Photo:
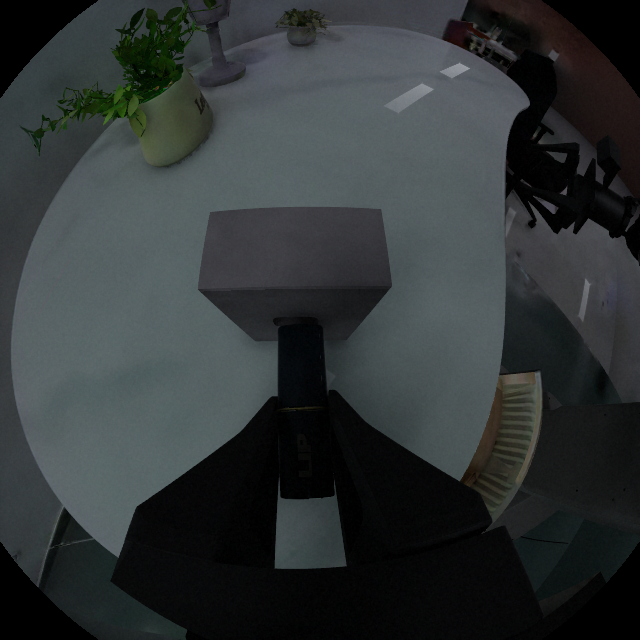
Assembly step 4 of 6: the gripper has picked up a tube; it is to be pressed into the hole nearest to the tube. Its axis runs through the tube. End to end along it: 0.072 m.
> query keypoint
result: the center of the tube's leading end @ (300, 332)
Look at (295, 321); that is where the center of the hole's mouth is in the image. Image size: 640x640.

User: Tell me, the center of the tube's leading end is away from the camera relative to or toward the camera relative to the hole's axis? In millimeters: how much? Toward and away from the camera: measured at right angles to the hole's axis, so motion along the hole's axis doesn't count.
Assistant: Toward, 5 mm

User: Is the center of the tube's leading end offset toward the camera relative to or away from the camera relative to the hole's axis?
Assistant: Toward

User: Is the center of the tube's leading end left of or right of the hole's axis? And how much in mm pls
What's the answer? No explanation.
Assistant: Right, 2 mm

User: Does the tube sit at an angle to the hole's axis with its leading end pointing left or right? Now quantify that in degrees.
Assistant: Left, 1 degree

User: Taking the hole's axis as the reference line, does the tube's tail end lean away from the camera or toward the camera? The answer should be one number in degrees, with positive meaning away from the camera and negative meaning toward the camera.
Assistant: -15

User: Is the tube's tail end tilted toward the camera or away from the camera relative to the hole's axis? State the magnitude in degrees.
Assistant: Toward, 15 degrees
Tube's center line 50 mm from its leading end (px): (304, 443)
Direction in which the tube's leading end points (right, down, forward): [-0.06, -0.87, 0.48]
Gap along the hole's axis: 6 mm
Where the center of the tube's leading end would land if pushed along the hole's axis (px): (300, 319)
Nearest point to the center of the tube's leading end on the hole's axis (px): (295, 334)
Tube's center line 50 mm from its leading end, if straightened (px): (302, 440)
